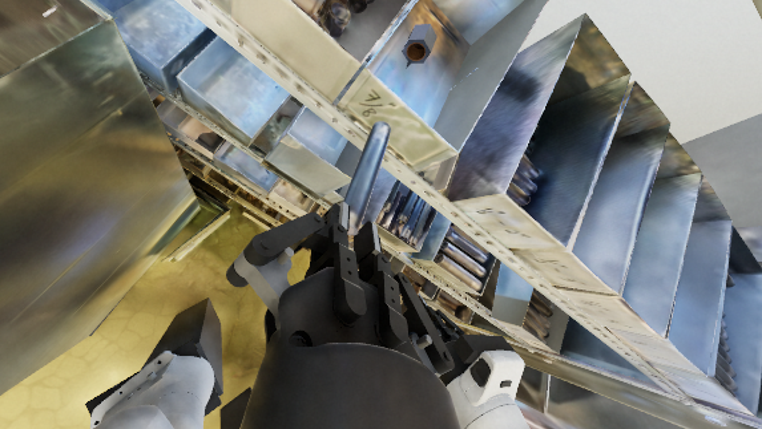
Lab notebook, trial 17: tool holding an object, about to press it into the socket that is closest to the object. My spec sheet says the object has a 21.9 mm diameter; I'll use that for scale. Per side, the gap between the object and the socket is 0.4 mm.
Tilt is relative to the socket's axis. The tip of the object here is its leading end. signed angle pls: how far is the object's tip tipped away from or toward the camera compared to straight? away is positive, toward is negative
+8°
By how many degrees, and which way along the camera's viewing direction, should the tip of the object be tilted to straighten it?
8° toward the camera
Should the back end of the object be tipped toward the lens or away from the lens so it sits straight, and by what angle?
Away from the lens, 8°
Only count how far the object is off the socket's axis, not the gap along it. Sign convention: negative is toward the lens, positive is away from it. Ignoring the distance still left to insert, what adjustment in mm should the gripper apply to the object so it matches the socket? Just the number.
6
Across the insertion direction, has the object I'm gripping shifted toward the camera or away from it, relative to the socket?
It has shifted toward the camera.
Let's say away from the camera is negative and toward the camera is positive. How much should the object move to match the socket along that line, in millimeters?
-6 mm
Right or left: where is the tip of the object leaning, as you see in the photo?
left
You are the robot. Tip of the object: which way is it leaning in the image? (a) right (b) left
b
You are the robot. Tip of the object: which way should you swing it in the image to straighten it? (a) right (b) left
a
